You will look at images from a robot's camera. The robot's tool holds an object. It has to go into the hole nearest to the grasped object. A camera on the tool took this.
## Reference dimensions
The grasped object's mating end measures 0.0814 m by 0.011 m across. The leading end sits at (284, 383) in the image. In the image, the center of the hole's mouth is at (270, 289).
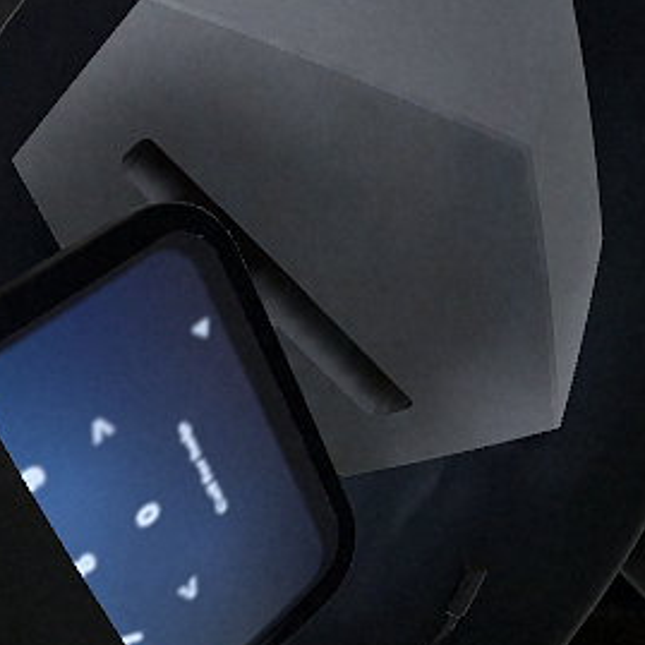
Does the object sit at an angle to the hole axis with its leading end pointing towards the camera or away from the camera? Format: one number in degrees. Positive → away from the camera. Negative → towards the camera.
1
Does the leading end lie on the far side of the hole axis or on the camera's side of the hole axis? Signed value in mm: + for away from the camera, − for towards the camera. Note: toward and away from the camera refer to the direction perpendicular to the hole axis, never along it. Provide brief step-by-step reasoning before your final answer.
Leading end at (284, 383), hole at (270, 289)
Gap along the axis ≈ 29.8 mm
Pushed straight in, it lands at (347, 271)
Its miss has a component of 54.8 px towards the camera
Scale that way ≈ 3.07 px/mm
Offset = 54.8 / 3.07 = 17.9 mm
Final answer: -17.9
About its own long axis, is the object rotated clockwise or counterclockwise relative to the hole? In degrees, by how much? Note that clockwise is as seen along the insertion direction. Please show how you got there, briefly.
Across its leading end, its midline runs from (207, 215) to (345, 523)
Matched to the hole, that would run from (180, 226) to (377, 527)
So it's rolled about 15° clockwise
Final answer: 15° clockwise
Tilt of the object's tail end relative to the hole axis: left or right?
Left
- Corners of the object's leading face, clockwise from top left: (189, 218), (226, 212), (364, 527), (326, 518)
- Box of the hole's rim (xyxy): [113, 134, 417, 419]
